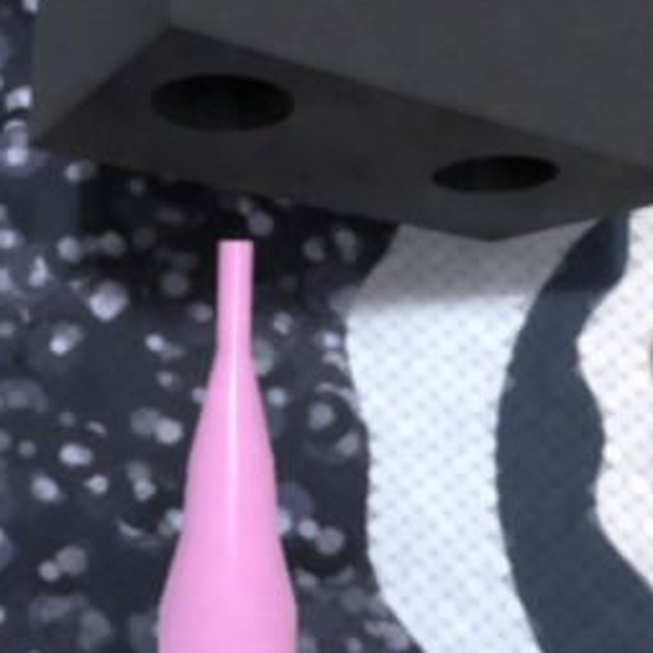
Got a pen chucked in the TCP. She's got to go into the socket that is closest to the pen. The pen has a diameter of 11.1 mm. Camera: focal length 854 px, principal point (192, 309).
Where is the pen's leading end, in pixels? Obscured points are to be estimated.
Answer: (235, 242)
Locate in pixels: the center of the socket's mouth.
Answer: (221, 105)
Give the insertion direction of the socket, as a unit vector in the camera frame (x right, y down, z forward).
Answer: [0.04, -0.99, 0.15]
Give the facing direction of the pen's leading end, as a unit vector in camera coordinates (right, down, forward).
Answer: [0.02, -1.00, 0.05]
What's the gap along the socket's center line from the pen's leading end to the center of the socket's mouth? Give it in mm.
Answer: 13 mm
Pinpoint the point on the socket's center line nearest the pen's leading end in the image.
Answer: (216, 250)
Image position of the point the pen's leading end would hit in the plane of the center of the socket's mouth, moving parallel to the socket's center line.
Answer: (240, 92)
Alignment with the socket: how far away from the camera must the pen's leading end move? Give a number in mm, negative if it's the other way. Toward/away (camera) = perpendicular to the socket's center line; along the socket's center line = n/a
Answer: 3
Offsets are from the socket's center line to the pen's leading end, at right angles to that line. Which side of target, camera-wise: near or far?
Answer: Near.
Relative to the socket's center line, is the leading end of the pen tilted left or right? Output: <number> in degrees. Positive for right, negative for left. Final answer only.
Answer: -0.9
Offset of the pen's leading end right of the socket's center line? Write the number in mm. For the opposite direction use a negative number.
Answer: 2
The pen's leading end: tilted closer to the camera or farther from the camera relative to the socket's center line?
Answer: closer
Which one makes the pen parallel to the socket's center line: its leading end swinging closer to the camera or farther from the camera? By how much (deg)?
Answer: 5.7 degrees farther
